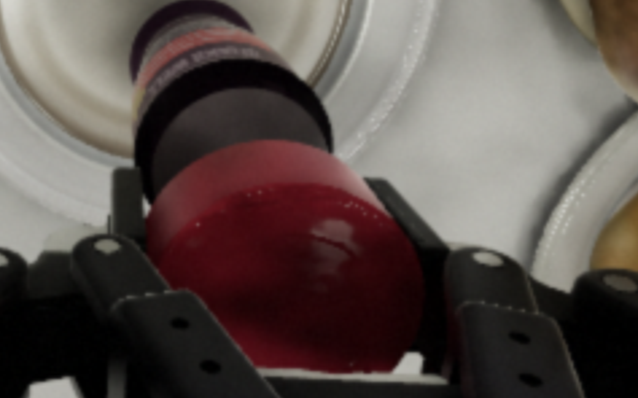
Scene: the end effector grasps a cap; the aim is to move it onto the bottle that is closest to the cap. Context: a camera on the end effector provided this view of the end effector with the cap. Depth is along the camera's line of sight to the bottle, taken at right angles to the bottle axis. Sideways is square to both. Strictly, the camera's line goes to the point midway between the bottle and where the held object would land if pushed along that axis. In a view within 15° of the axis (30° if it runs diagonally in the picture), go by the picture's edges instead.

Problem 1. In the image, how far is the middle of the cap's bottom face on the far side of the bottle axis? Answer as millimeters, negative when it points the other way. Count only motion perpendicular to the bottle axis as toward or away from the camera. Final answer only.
4.4
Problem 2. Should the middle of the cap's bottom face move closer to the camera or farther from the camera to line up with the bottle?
Closer
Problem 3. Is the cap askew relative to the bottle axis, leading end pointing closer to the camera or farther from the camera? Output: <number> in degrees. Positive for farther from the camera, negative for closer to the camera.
0
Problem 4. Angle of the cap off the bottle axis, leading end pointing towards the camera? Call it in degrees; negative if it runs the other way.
0
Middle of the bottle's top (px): (240, 172)
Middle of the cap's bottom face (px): (260, 253)
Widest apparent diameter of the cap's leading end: 248 px
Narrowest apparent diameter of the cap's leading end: 213 px
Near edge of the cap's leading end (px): (218, 148)
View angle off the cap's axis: 31°
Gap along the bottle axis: 30.5 mm
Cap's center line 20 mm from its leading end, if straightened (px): (281, 309)
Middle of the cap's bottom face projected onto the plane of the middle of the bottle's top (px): (236, 191)
